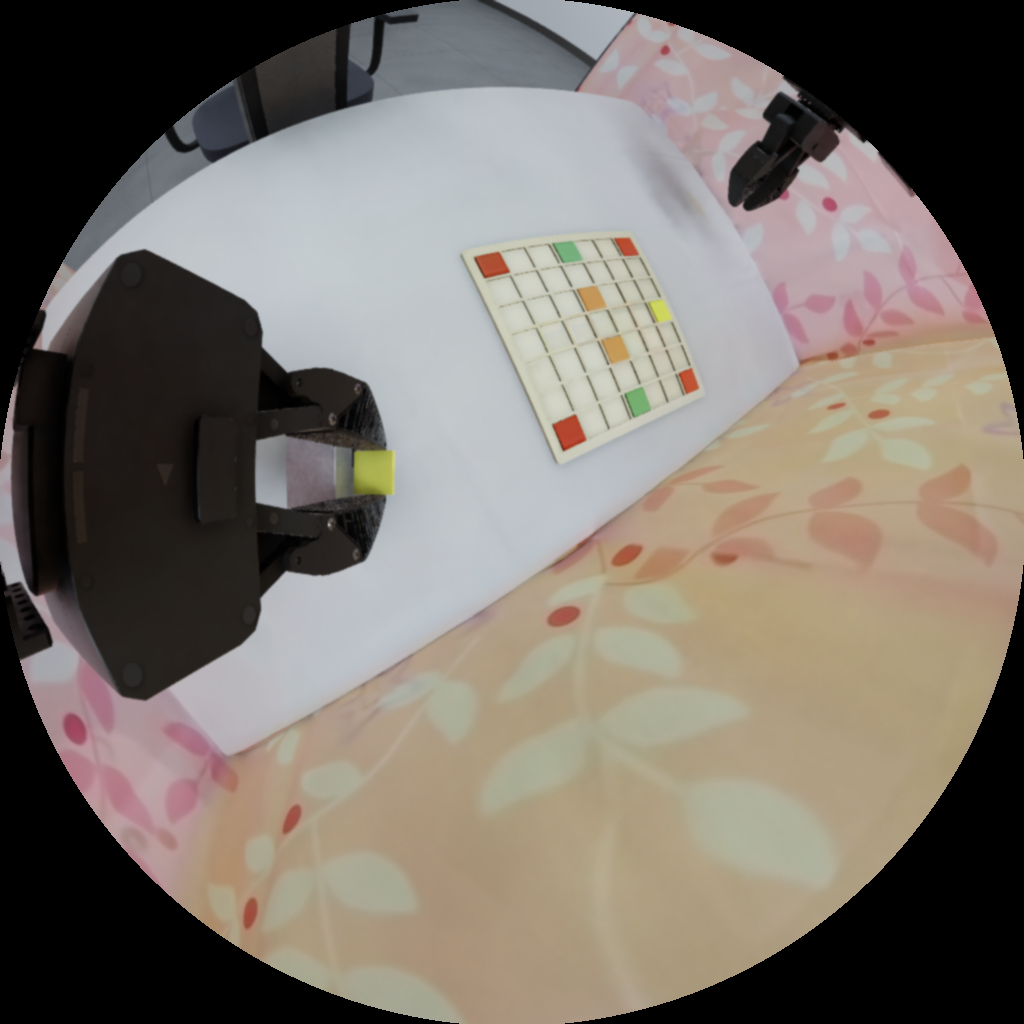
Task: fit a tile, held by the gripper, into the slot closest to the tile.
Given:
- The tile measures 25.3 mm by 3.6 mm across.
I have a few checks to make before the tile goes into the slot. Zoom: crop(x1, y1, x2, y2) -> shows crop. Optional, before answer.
crop(290, 380, 440, 530)
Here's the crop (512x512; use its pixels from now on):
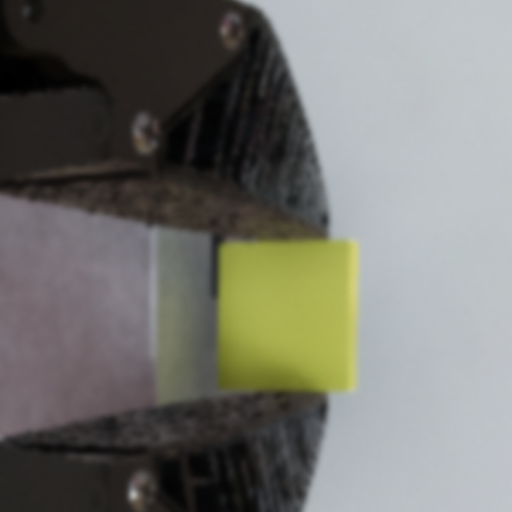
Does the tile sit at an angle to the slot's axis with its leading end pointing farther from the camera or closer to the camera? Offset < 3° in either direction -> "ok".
ok
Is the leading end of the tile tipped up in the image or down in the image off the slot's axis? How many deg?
Up, 1°
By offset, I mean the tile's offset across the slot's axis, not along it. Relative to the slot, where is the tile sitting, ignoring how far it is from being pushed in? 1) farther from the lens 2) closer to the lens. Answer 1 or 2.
2
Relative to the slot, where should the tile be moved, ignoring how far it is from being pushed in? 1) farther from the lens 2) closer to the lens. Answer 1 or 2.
1
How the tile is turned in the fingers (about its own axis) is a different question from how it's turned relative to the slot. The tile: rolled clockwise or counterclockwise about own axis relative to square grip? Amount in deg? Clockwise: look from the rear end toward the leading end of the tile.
Clockwise, 1°
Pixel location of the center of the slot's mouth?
(218, 224)
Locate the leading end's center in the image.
(223, 316)
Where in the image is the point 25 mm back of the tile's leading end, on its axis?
(351, 315)
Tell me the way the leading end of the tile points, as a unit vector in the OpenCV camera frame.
[-1.00, -0.03, 0.08]
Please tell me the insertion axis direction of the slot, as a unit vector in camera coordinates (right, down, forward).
[-1.00, -0.01, 0.06]
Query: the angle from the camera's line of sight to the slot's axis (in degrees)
61°
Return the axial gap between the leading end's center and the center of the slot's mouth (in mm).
4.0 mm
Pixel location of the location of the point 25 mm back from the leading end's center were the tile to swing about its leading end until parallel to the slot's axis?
(352, 313)
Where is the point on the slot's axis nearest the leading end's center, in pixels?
(237, 223)
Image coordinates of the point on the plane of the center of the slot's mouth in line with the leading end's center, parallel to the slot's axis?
(203, 317)
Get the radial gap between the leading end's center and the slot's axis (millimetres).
17.4 mm
